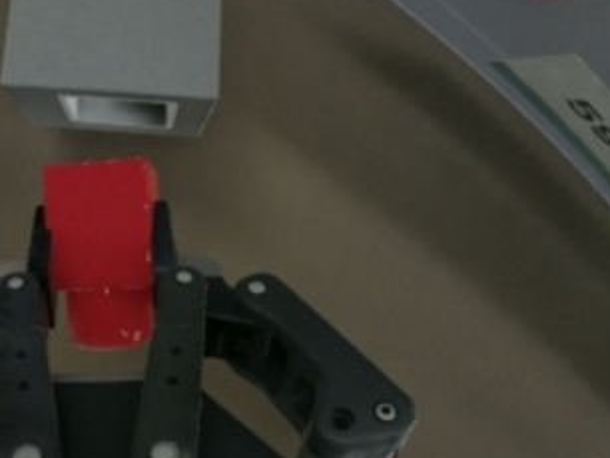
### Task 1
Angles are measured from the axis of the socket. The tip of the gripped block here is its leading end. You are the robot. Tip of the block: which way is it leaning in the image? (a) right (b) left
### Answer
b
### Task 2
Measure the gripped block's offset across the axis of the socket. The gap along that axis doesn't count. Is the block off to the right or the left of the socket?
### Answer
It's off to the left.
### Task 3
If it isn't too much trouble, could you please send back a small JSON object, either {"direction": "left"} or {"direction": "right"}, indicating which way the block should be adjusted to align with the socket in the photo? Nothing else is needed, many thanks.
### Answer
{"direction": "right"}
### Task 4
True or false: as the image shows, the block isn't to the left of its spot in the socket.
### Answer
False
